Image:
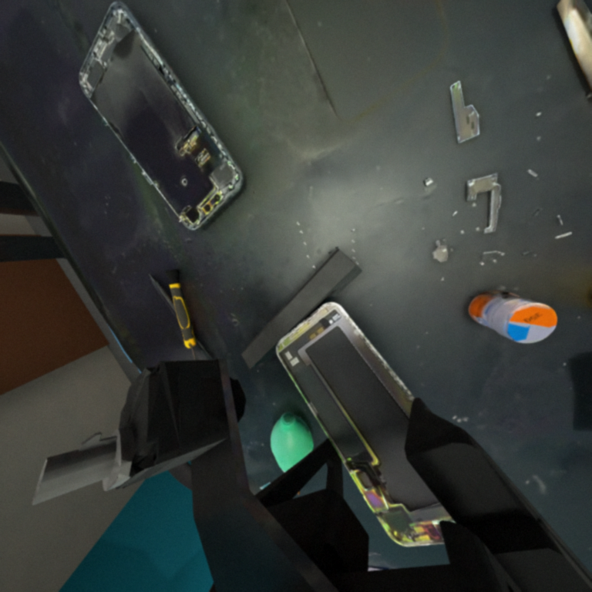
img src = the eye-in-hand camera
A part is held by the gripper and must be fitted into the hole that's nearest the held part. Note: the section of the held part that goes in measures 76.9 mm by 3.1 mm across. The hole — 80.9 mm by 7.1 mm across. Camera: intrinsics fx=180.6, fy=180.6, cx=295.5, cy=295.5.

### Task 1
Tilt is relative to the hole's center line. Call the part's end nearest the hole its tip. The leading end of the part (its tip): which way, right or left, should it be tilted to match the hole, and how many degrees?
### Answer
Left, 3.7°
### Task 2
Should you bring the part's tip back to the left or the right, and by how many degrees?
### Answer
The left, 3.7°
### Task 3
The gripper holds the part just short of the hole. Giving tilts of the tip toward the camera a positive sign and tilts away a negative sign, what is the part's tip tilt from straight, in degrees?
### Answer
+3.4°
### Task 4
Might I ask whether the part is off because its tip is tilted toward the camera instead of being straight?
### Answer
Yes
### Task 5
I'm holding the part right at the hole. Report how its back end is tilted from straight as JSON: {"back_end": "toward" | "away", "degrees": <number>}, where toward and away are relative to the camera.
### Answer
{"back_end": "away", "degrees": 3.4}
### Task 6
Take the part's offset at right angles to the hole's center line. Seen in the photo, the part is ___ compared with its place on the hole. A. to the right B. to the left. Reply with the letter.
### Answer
B
